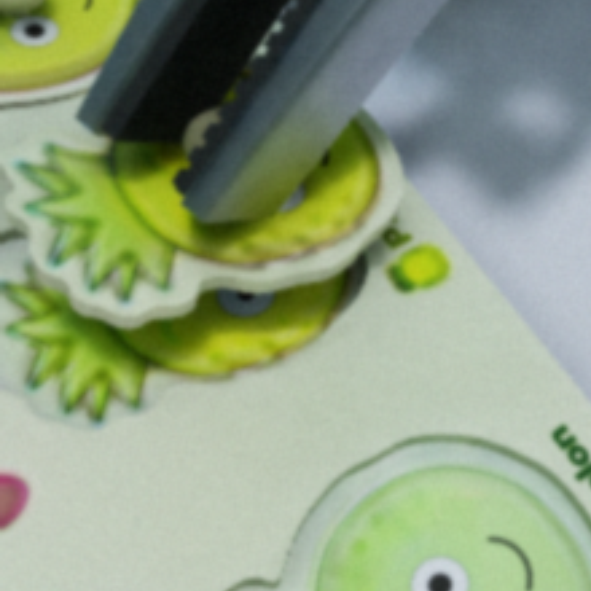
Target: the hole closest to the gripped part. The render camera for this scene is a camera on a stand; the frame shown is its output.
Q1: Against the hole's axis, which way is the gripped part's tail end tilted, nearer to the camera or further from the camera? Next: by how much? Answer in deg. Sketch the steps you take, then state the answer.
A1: If it were straight, the gripped part would be seen about 37° from end-on
It's seen about 41° from end-on
Its tail end leans 41 - 37 = 4° further from the camera, so its lower end points nearer to the camera
Answer: further, 4 degrees
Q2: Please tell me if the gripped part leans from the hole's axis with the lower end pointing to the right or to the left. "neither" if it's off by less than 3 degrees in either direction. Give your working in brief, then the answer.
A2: Lower end at x=215, y=188
10 mm back along its center line: x=221, y=148
If it were straight, that would be at x=216, y=151
The difference has a component of 5.1 px to the right
At about 6.61 px/mm, that's 5.1 / 6.61 = 0.8 mm
Its tail end leans asin(0.8 / 10) = 5° that way, so its lower end points to the left
Answer: left
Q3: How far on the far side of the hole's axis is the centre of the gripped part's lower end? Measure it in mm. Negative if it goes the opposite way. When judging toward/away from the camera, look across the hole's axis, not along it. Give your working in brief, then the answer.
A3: Lower end at x=215, y=188, hole at x=176, y=267
Gap along the axis ≈ 14.3 mm
Pushed straight in, it lands at x=215, y=235
Its miss has a component of 30.7 px further from the camera
Scale that way ≈ 4.71 px/mm
Offset = 30.7 / 4.71 = 6.5 mm
Answer: 6.5
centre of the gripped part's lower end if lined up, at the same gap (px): x=174, y=220
